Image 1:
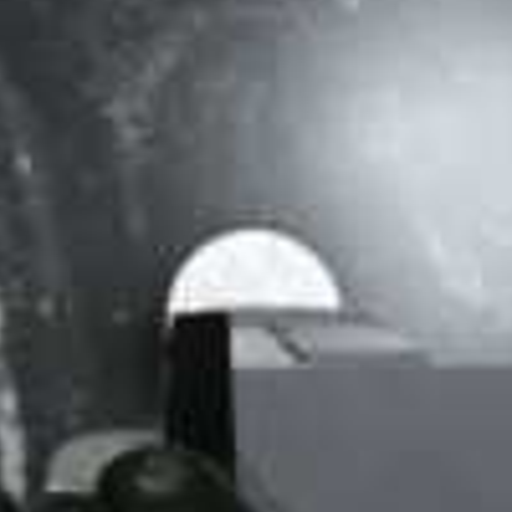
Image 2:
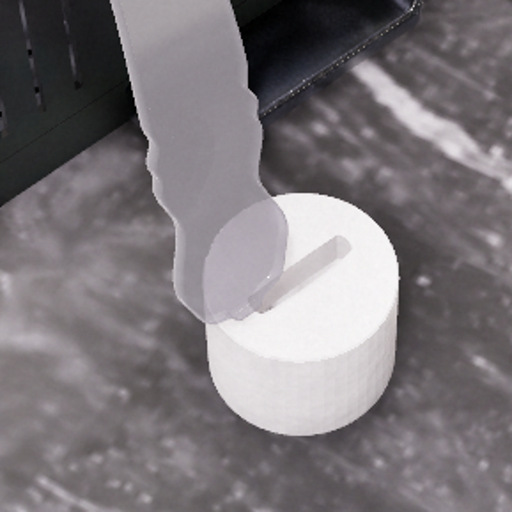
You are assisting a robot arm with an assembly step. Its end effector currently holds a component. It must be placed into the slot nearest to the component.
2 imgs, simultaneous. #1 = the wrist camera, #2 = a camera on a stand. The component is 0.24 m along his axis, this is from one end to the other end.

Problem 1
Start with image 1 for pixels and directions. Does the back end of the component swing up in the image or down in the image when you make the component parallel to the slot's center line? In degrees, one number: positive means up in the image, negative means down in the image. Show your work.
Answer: Lower end at (316, 314)
50 mm back along its center line: (343, 339)
If it were straight, that would be at (346, 285)
The difference has a component of 53.4 px down in the image
At about 4.95 px/mm, that's 53.4 / 4.95 = 10.8 mm
Its back end leans asin(10.8 / 50) = 12° that way, so its lower end points up in the image
Answer: 12
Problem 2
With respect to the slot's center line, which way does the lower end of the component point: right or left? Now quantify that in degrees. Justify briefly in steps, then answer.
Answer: Lower end at (316, 314)
50 mm back along its center line: (343, 339)
If it were straight, that would be at (346, 285)
The difference has a component of 3.4 px left
At about 4.91 px/mm, that's 3.4 / 4.91 = 0.7 mm
Its back end leans asin(0.7 / 50) = 1° that way, so its lower end points right
Answer: right, 1°
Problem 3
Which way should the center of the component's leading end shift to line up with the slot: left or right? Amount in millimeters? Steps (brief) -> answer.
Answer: Lower end at (316, 314), slot at (254, 316)
Gap along the axis ≈ 0.8 mm
Pushed straight in, it lands at (316, 314)
Its miss has a component of 61.8 px right
Scale that way ≈ 4.17 px/mm
Offset = 61.8 / 4.17 = 14.8 mm
Answer: left, 14.8 mm
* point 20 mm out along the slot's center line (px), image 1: (261, 306)
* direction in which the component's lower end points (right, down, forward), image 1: [0.01, -0.02, 1.00]
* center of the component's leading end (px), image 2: (247, 313)
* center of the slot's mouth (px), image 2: (301, 274)
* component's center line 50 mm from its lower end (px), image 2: (209, 151)
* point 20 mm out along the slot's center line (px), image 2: (300, 225)
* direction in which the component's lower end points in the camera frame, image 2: [0.06, 0.70, 0.71]
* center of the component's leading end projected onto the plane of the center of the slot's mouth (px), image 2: (247, 315)
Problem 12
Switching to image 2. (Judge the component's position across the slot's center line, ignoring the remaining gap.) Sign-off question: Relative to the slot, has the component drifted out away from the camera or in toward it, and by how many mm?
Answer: In toward the camera, 9.3 mm
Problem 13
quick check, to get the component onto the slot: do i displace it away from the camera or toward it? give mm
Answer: away from the camera, 9.3 mm
